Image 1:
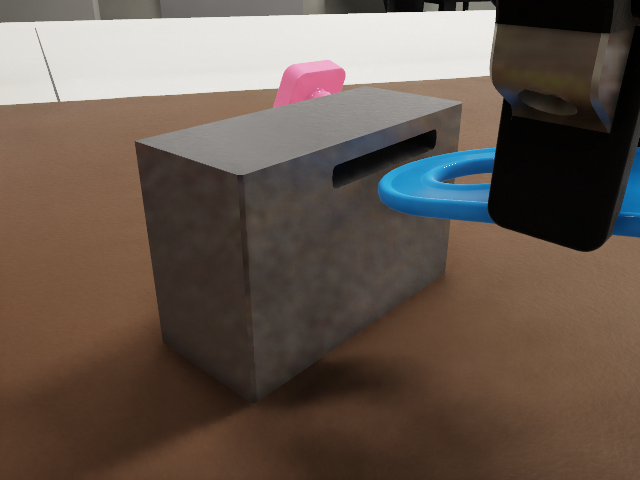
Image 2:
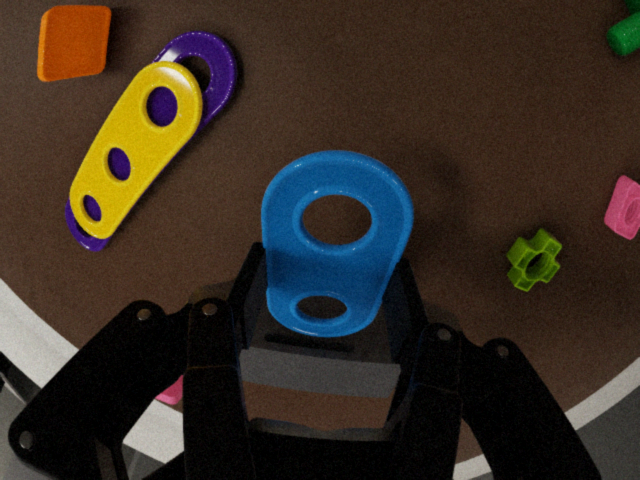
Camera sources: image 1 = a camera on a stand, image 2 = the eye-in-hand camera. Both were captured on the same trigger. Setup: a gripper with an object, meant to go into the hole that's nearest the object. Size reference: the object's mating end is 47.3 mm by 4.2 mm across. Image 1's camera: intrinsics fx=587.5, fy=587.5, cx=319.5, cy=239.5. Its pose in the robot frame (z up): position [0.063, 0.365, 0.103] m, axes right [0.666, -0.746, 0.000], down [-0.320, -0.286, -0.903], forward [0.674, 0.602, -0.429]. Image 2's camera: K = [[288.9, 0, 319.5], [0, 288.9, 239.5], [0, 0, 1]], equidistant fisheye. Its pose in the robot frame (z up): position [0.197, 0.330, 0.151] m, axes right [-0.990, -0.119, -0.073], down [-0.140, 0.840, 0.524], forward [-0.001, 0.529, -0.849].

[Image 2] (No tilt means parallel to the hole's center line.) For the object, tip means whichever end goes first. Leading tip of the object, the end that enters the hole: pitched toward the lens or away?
Away
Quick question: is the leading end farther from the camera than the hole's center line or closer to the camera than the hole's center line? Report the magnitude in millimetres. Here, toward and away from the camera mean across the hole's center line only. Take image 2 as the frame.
3.5 mm farther
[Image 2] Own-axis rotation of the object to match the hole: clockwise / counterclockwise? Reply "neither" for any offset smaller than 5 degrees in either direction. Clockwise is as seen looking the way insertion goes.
neither
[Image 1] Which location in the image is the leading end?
x=395, y=174
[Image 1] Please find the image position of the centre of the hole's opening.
x=389, y=156
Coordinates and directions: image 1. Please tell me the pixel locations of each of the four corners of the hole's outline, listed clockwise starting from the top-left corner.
x=332, y=166, x=437, y=128, x=435, y=148, x=332, y=190
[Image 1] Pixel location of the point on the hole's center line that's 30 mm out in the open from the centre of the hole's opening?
x=487, y=180
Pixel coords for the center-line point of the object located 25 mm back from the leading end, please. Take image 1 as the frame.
x=479, y=177
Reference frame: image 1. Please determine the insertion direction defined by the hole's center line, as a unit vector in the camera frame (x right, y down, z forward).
[-0.75, -0.29, 0.60]
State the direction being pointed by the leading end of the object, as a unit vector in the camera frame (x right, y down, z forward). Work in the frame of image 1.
[-0.74, -0.11, 0.66]
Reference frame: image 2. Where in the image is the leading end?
x=317, y=334
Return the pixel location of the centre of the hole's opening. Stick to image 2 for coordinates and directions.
x=309, y=343
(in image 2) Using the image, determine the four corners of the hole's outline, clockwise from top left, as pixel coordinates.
x=266, y=332, x=354, y=344, x=354, y=353, x=263, y=340
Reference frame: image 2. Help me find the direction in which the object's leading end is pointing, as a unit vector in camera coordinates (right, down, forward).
[-0.09, 0.73, 0.68]
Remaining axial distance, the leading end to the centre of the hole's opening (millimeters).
4.8 mm
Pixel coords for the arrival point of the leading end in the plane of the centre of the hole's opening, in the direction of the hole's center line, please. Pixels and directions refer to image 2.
x=316, y=339
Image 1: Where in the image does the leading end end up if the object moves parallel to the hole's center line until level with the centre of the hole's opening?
x=381, y=170
